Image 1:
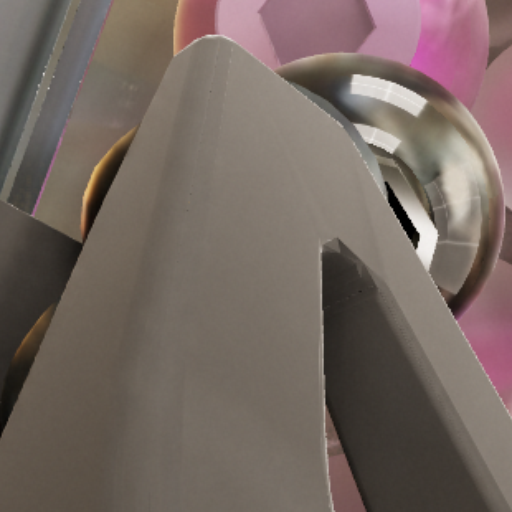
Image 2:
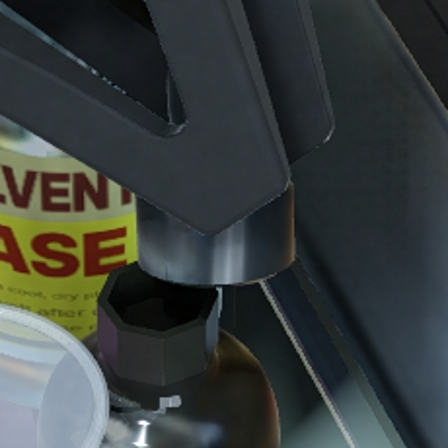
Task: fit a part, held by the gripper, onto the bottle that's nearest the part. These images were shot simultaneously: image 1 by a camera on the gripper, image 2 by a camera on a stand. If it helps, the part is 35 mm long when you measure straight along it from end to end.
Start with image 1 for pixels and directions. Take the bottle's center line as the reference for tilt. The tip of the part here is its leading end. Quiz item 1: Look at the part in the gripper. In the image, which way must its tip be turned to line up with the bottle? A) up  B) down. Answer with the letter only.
B
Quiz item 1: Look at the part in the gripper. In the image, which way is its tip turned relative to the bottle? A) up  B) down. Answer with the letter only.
A
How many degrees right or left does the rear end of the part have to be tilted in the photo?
13° right.
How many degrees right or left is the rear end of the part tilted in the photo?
13° left.
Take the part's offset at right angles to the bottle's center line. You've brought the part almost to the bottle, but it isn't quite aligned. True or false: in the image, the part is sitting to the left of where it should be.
True
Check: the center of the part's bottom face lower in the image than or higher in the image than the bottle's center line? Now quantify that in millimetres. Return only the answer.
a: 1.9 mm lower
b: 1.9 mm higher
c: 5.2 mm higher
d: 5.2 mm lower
c
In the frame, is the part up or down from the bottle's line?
It's up from the line in the frame.
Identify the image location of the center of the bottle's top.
(337, 246)
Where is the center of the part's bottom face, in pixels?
(259, 193)
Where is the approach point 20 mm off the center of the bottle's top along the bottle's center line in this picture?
(331, 292)
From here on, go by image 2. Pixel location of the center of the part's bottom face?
(216, 264)
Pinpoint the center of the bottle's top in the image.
(158, 296)
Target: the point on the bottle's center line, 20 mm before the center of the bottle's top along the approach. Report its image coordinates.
(157, 189)
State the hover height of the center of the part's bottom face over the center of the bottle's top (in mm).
5.9 mm
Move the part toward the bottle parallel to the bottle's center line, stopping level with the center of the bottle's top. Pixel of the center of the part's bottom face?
(216, 295)
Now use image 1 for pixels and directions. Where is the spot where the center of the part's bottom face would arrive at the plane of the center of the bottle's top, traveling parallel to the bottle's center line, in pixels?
(266, 186)
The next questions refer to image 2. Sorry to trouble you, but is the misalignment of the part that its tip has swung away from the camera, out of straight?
No
